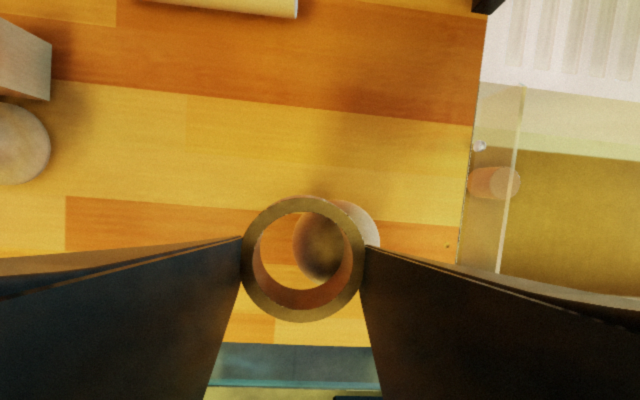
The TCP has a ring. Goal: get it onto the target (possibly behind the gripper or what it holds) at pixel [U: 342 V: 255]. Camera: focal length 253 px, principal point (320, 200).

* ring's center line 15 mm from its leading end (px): (303, 261)
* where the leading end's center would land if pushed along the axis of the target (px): (302, 247)
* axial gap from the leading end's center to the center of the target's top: 0.13 cm
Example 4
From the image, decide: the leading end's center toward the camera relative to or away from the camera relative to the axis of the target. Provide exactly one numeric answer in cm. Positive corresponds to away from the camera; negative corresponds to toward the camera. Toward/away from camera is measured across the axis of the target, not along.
-0.75
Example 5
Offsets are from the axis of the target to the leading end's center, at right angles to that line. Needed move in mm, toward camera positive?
-7.5 mm
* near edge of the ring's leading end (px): (287, 196)
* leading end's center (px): (302, 248)
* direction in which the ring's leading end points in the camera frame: [-0.08, -0.08, 0.99]
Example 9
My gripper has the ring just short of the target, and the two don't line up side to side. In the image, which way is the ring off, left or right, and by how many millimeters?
Left, 13.8 mm
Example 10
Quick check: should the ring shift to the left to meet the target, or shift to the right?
It should shift to the right.
